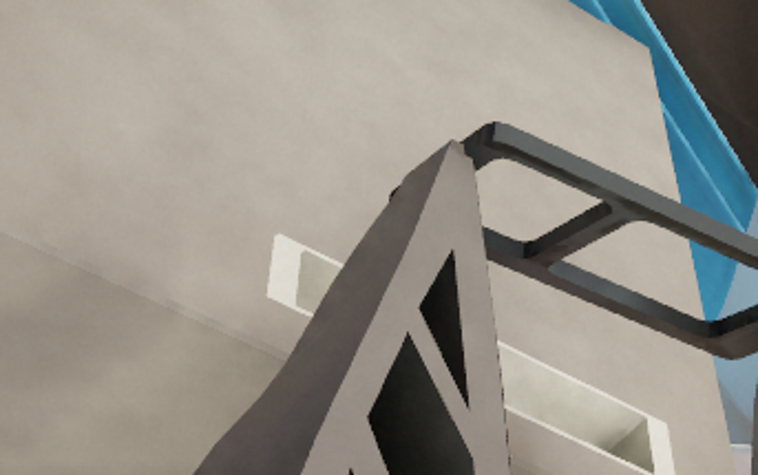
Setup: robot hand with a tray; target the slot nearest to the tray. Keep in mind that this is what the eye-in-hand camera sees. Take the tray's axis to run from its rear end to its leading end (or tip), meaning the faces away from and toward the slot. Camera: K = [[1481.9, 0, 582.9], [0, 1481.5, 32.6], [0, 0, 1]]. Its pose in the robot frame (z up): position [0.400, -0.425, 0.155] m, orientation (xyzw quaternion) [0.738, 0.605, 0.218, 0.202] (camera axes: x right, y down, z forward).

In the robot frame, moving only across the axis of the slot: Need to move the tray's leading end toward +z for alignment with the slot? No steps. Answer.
No
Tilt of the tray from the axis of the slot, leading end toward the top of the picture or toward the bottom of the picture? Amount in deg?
Up, 12 degrees
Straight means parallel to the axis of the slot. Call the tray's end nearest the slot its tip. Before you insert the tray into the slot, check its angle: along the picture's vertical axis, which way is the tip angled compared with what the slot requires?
Up
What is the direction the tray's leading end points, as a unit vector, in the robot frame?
[0.62, -0.68, -0.39]
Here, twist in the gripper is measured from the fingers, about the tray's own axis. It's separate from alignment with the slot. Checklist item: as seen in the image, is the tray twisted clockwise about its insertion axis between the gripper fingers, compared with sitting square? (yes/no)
Yes
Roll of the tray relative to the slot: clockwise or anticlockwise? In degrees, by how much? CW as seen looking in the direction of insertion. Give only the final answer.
Anticlockwise, 5 degrees
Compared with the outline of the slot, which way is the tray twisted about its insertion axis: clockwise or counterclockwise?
It's twisted counterclockwise.
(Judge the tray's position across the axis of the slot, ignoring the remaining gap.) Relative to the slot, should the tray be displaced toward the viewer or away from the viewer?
Away from the viewer
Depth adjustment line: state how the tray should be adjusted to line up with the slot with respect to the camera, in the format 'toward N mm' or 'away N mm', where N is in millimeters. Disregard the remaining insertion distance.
away 12.3 mm
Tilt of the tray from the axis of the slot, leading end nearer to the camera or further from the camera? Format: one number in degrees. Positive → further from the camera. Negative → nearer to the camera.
20
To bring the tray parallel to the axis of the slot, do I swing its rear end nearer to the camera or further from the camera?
Further
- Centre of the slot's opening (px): [485, 365]
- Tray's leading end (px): [565, 286]
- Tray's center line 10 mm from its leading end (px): [656, 241]
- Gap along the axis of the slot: 18.1 mm
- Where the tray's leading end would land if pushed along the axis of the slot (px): [415, 433]
